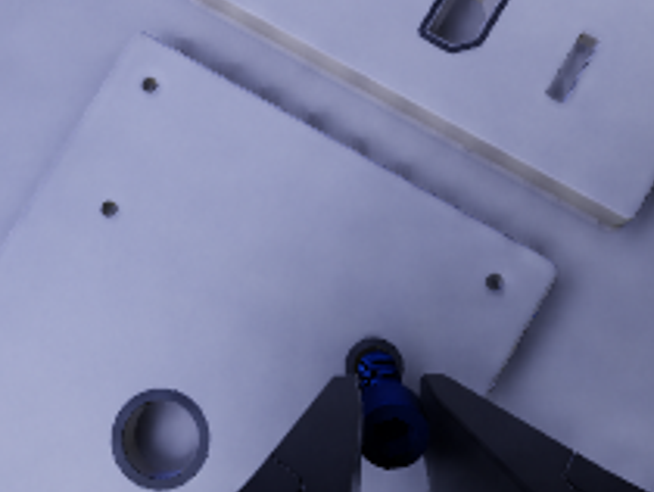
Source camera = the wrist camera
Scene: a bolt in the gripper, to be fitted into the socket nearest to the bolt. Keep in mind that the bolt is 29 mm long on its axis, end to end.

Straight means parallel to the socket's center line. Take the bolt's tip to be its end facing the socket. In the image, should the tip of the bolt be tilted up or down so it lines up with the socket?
down

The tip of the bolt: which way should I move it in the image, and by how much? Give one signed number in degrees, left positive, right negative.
-3°

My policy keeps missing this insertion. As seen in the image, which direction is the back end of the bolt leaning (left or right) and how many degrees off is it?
Right, 3 degrees
